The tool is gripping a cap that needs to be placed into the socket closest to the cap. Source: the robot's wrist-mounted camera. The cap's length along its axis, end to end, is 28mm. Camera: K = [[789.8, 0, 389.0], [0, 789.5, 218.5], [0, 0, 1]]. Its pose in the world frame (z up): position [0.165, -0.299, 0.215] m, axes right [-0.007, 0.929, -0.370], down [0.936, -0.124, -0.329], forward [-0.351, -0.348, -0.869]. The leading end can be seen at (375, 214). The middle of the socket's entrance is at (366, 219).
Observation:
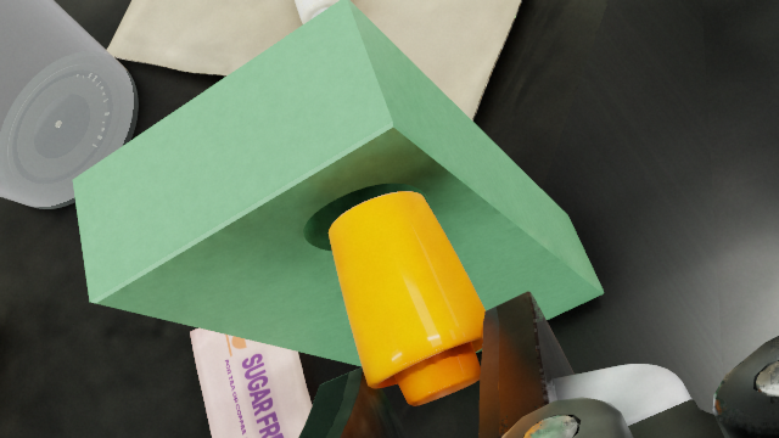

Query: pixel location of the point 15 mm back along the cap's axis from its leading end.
(412, 308)
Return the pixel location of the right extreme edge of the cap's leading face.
(424, 195)
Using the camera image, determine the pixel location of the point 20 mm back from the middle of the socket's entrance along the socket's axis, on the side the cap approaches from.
(403, 329)
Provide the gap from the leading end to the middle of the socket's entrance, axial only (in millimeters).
6.5
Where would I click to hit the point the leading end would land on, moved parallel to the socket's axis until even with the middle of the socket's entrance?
(363, 178)
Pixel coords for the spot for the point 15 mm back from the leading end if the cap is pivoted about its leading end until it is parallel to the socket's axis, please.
(406, 306)
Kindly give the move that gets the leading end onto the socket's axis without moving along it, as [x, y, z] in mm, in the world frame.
[1.6, -4.7, -12.5]
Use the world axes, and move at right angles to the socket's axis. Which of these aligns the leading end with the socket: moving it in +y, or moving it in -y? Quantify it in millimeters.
4.7 mm -y
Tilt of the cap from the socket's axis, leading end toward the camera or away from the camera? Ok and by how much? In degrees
8° toward
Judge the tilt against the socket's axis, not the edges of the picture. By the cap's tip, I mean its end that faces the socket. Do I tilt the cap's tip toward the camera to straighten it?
No.
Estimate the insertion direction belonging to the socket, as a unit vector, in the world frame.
[-0.95, -0.32, 0.00]
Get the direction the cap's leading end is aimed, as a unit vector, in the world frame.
[-0.93, -0.33, 0.14]
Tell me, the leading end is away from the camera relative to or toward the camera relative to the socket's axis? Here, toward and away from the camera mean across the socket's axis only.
toward
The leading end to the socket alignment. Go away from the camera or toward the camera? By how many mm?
13.3 mm away
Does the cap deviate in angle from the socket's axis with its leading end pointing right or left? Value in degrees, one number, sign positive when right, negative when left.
-3
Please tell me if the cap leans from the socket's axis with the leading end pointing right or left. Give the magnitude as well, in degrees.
3° left
